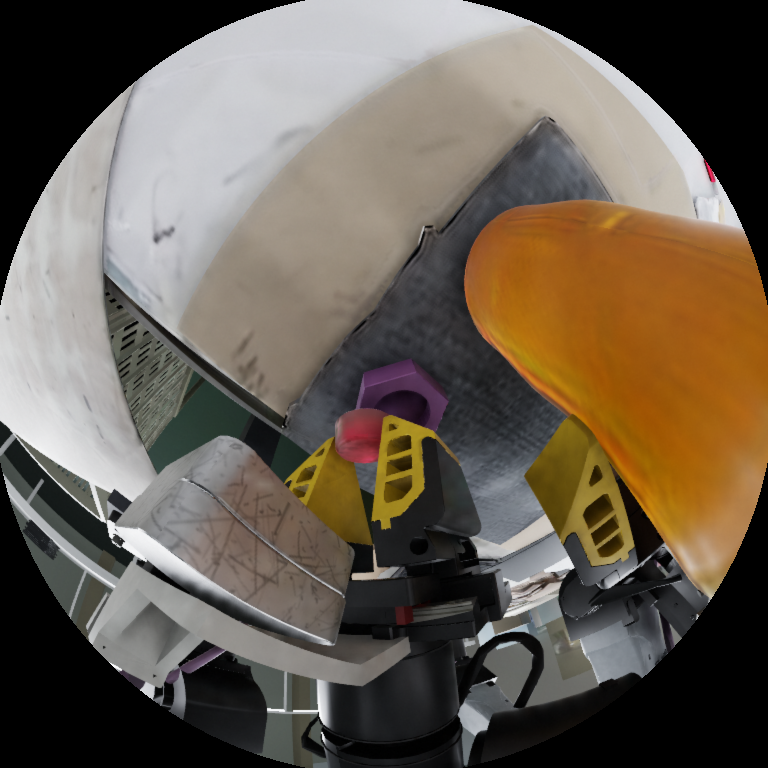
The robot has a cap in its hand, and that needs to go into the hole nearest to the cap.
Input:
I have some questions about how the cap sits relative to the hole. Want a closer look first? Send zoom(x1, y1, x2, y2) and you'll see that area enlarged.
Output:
zoom(220, 310, 470, 560)
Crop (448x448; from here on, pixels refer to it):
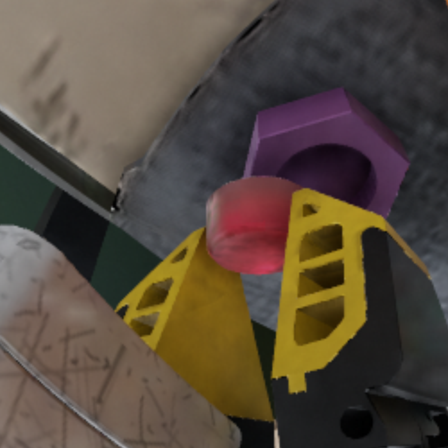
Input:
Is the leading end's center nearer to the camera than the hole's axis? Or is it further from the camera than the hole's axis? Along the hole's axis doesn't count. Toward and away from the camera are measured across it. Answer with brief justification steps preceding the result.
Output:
Leading end at [259, 204], hole at [325, 188]
Gap along the axis ≈ 7.8 mm
Pushed straight in, it lands at [259, 189]
Its miss has a component of 7.5 px nearer to the camera
Scale that way ≈ 2.48 px/mm
Offset = 7.5 / 2.48 = 3.0 mm
So: Nearer
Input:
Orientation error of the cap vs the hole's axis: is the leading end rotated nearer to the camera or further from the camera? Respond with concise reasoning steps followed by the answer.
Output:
If it were straight, the cap would be seen about 39° from end-on
It's seen about 58° from end-on
Its rear end leans 58 - 39 = 19° further from the camera, so its leading end points nearer to the camera
So: Nearer
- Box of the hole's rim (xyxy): [273, 143, 377, 227]
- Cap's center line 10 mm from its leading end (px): [261, 233]
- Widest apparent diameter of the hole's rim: 105 px
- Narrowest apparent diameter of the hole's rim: 83 px
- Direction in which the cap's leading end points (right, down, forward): [-0.08, -0.76, 0.64]
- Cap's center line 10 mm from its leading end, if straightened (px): [260, 226]
